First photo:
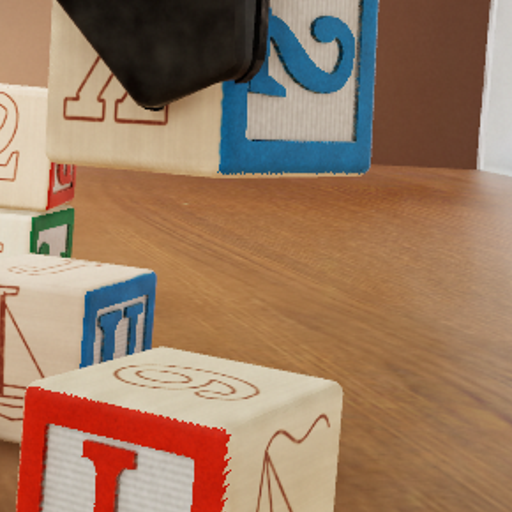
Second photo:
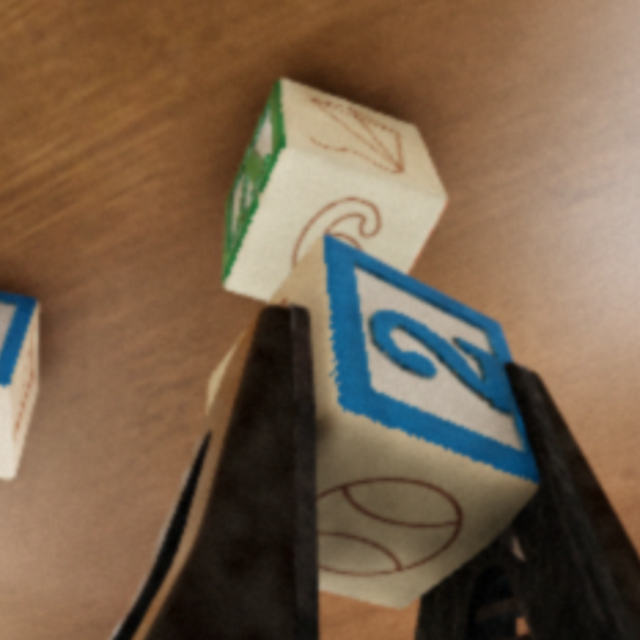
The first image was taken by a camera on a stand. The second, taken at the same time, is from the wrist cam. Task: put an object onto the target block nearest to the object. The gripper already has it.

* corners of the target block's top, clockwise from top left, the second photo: [282, 141], [452, 200], [377, 335], [219, 291]

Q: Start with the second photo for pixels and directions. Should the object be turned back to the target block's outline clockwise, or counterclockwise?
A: counterclockwise

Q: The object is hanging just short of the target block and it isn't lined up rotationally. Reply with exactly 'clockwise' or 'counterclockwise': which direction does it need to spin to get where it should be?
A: counterclockwise

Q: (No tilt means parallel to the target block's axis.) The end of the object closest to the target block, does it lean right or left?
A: It leans right.
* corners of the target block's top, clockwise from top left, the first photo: [20, 380], [160, 343], [347, 380], [230, 428]
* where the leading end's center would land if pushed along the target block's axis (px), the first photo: [193, 381]
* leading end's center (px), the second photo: [353, 350]

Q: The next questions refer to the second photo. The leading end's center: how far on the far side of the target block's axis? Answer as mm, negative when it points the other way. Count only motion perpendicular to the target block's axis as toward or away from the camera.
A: -0.3
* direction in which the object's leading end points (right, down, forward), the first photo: [-0.05, 1.00, -0.01]
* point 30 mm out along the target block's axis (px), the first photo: [209, 147]
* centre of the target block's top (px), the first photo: [191, 380]
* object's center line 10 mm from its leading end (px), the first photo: [213, 91]
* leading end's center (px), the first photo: [209, 170]
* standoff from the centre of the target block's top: 27.1 mm
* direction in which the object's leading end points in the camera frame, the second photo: [-0.10, -0.56, 0.82]

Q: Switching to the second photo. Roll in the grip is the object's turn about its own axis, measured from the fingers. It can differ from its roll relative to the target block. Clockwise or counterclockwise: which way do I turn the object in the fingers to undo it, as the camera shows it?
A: counterclockwise

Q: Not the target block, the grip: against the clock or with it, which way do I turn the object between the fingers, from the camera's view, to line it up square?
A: against
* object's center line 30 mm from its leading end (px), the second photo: [375, 529]
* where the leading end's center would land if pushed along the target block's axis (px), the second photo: [334, 244]
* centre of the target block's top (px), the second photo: [333, 246]

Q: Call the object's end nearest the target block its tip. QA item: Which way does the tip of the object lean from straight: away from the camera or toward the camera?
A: The tip leans 1.7° toward the camera.

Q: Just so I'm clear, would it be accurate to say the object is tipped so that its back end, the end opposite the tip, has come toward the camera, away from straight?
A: No
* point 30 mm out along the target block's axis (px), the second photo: [354, 365]

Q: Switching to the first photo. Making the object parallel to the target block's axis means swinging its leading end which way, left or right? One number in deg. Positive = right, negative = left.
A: -1.7

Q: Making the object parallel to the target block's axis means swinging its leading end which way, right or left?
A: left
